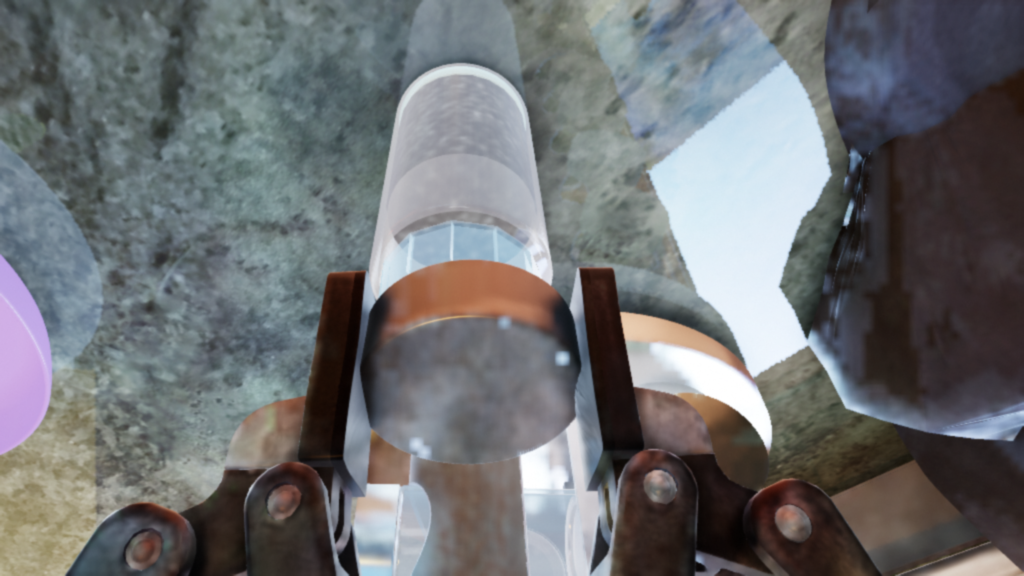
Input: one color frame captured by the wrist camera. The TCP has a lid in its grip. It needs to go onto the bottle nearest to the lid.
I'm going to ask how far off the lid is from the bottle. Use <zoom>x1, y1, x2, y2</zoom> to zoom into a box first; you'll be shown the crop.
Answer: <zoom>310, 150, 640, 480</zoom>
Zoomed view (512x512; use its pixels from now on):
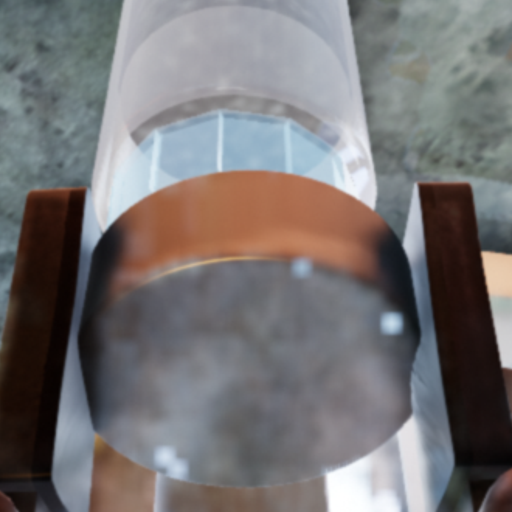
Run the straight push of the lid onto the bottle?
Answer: Not yet. Tilt the lid's back end 2 degrees to the far side, pivoting on its leading end. Shift the lid 2.0 mm left and 2.4 mm to the far side. Then guide it straight on.
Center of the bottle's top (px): (235, 269)
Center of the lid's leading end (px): (250, 295)
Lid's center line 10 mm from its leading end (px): (250, 352)
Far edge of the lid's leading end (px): (249, 399)
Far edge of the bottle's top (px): (235, 354)
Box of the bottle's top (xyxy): [101, 167, 365, 354]
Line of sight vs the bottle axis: 45 degrees
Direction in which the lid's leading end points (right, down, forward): [-0.06, -0.65, 0.76]
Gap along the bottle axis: 7.2 mm
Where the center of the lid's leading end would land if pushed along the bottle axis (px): (249, 257)
